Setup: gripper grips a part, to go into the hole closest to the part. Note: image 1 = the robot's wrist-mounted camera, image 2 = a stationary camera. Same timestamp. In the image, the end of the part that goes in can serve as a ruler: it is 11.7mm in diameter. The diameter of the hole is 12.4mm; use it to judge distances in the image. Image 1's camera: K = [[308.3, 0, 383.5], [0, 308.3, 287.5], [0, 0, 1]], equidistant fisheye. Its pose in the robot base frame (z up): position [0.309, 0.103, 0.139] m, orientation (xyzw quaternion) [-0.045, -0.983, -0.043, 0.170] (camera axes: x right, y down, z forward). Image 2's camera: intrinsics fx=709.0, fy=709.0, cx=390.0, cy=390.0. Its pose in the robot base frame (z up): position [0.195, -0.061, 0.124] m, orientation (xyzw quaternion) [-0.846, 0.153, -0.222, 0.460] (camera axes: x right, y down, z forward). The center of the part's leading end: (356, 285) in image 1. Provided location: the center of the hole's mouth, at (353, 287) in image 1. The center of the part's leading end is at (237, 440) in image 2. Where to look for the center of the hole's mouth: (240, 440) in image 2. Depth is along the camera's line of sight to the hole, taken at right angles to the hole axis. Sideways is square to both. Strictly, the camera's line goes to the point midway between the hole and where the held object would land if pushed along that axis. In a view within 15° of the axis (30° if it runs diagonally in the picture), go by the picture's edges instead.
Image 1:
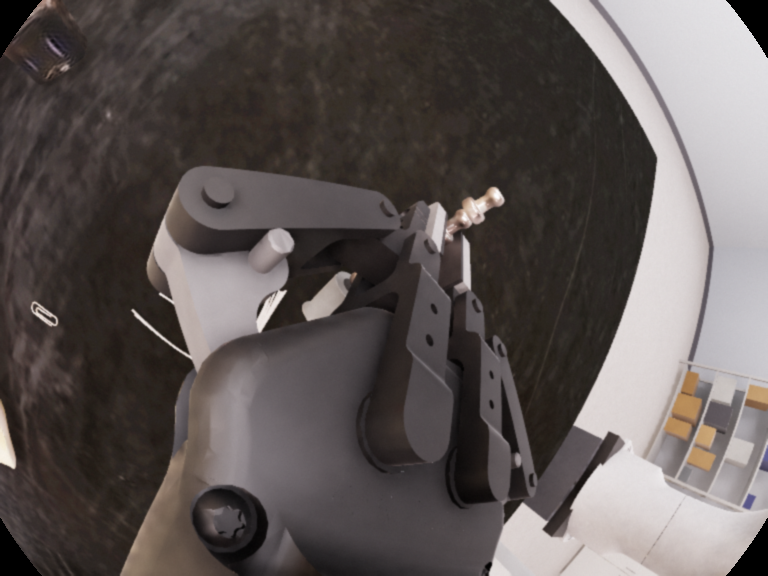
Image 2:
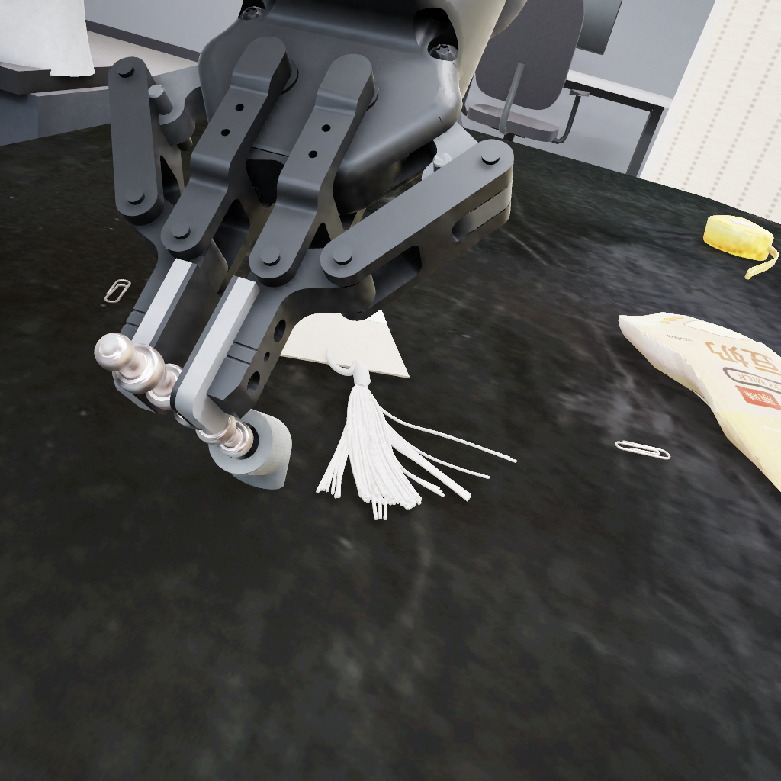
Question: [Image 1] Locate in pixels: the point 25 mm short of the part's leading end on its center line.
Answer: (394, 260)
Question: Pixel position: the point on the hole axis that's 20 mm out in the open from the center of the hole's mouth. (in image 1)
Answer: (379, 262)
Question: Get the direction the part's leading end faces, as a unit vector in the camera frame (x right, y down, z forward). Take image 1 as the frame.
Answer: [-0.75, 0.46, 0.48]
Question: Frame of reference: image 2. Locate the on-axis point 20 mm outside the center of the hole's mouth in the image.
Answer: (221, 437)
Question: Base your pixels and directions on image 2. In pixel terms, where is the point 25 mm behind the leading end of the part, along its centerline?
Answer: (207, 420)
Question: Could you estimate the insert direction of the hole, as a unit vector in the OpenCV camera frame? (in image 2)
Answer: [0.08, 0.13, 0.99]
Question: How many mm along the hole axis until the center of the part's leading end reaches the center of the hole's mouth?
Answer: 2.4 mm
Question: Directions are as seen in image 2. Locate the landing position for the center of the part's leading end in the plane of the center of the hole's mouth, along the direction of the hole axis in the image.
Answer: (239, 441)
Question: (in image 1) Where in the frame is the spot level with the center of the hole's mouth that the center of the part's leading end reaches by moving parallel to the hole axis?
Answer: (353, 287)
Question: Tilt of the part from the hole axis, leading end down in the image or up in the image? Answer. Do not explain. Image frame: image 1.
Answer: up
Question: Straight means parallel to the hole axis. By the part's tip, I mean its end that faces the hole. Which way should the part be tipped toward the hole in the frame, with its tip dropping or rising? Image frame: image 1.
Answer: dropping
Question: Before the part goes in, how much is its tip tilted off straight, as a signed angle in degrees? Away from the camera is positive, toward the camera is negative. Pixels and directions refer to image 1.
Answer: +7°
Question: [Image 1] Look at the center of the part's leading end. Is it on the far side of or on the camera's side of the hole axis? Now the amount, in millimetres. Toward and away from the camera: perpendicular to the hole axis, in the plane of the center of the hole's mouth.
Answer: 0.3 mm to the far side
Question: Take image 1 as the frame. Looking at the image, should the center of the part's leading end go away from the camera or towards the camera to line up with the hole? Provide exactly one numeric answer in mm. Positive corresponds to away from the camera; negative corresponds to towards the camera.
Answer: -0.3
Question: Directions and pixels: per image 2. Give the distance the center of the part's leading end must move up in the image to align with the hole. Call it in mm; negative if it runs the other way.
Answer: 0.2
